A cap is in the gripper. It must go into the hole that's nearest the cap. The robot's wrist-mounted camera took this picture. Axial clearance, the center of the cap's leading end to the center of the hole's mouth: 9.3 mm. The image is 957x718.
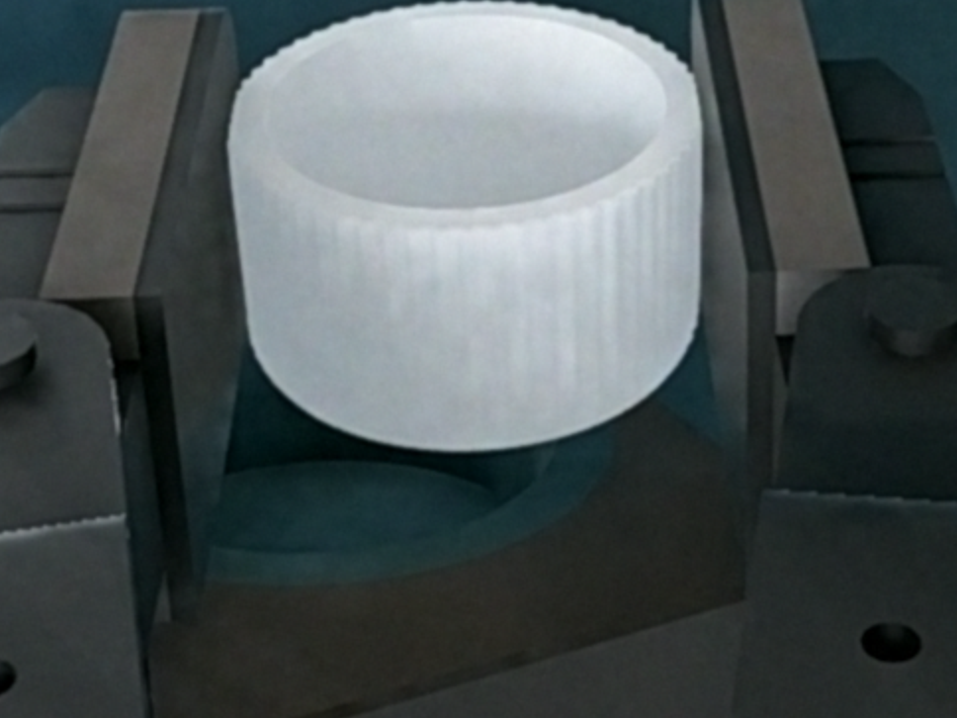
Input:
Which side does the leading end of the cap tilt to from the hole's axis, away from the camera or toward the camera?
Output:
away
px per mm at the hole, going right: 14.2
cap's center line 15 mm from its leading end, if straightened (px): (473, 123)
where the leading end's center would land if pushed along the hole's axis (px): (475, 451)
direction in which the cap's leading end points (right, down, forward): [0.02, 0.90, 0.44]
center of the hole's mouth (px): (317, 435)
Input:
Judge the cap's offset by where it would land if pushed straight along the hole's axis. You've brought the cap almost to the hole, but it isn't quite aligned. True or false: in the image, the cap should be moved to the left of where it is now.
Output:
True
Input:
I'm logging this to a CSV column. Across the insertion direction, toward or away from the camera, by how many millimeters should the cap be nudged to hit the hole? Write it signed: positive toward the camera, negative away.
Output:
-3.3
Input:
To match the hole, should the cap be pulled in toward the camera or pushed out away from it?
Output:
Pushed out
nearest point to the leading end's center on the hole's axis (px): (314, 314)
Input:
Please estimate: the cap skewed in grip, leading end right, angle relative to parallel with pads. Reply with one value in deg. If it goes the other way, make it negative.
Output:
0
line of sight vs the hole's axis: 64°
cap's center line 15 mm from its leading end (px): (466, 138)
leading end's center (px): (474, 329)
